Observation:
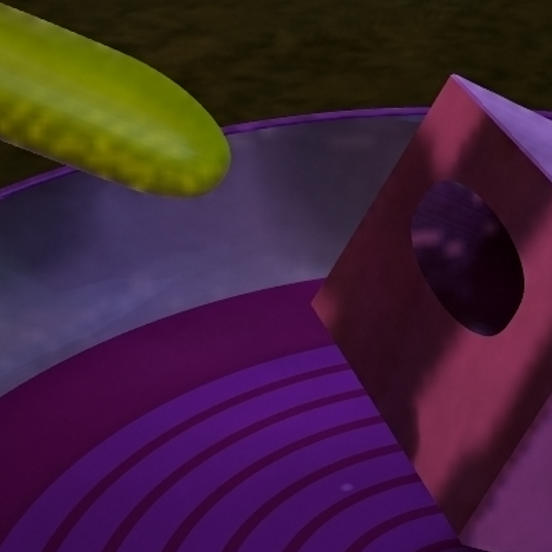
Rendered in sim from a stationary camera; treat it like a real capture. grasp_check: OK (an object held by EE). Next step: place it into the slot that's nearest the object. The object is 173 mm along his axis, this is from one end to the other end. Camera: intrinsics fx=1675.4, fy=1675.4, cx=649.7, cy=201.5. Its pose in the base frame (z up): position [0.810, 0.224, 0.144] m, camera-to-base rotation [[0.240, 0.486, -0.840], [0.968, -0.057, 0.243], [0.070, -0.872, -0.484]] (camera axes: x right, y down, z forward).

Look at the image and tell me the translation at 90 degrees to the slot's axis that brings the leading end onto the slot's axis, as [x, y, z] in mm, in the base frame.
[6.7, 2.8, 1.6]
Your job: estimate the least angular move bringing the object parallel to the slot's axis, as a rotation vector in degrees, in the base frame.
[0, 0, 0]
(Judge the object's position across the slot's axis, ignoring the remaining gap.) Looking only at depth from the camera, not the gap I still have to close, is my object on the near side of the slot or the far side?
It's on the far side.
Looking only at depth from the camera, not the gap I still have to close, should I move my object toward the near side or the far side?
Toward the near side.
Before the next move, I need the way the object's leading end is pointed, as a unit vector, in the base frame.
[-0.22, 0.81, -0.54]
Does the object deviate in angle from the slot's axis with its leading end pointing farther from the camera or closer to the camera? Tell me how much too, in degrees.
0 degrees
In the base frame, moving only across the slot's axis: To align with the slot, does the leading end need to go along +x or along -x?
+x
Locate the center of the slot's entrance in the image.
(465, 255)
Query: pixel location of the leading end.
(220, 154)
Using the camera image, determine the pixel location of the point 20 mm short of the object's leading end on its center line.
(33, 81)
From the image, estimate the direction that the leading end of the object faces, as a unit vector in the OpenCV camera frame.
[0.70, 0.32, 0.64]
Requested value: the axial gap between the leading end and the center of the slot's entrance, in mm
27 mm
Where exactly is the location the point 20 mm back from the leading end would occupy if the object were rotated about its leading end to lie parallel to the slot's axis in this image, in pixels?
(33, 80)
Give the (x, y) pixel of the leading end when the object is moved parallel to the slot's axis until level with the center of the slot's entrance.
(430, 238)
